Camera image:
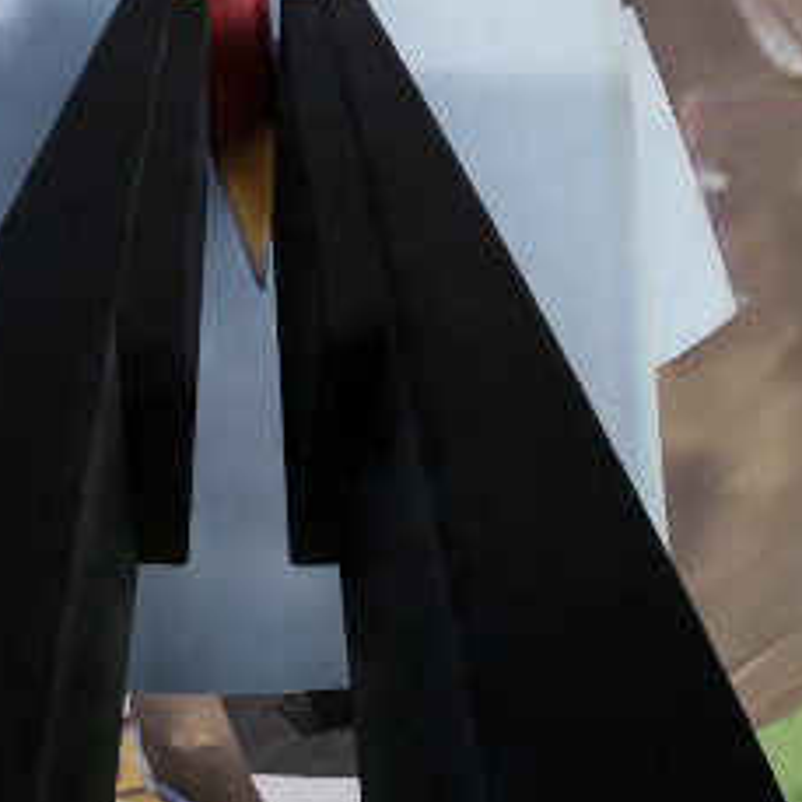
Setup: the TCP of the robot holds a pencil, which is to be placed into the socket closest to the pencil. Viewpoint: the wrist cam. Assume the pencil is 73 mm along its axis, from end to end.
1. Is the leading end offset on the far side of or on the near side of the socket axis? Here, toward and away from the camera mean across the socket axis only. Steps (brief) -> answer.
Leading end at [261, 289], socket at [326, 702]
Gap along the axis ≈ 78.2 mm
Pushed straight in, it lands at [368, 707]
Its miss has a component of 16.0 px to the near side
Scale that way ≈ 5.01 px/mm
Offset = 16.0 / 5.01 = 3.2 mm
Final answer: near side
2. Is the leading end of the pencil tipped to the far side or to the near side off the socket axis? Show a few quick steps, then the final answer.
Leading end at [261, 289]
20 mm back along its center line: [240, 99]
If it were straight, that would be at [217, 101]
The difference has a component of 2.4 px to the near side
At about 2.87 px/mm, that's 2.4 / 2.87 = 0.8 mm
Its tail end leans asin(0.8 / 20) = 2° that way, so its leading end points to the far side
Final answer: far side
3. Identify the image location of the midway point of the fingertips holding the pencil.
[241, 103]
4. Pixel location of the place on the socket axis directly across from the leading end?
[203, 288]
